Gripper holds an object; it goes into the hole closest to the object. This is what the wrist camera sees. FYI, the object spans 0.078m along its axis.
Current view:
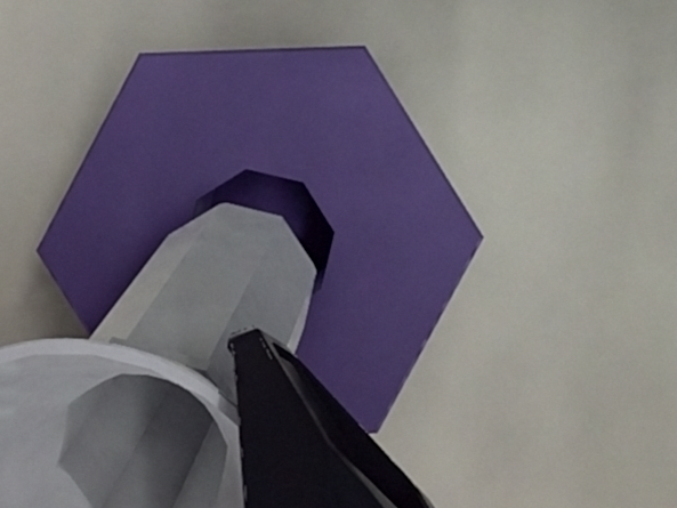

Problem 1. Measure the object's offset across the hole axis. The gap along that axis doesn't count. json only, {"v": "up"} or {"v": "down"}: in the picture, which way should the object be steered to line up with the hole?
{"v": "up"}
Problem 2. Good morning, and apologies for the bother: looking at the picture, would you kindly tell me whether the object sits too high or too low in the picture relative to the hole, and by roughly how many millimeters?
Too low, by 2 mm
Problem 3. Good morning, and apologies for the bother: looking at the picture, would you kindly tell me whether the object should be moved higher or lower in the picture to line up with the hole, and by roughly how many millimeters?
Higher, by 2 mm
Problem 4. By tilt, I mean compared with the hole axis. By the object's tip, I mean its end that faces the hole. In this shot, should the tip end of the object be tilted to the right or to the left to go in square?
It should be tilted to the left.
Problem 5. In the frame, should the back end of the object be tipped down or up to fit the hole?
up
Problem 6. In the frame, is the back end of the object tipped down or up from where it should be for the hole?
down
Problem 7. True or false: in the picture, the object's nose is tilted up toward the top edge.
True
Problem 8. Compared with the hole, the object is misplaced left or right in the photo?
Left
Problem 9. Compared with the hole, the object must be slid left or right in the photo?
Right
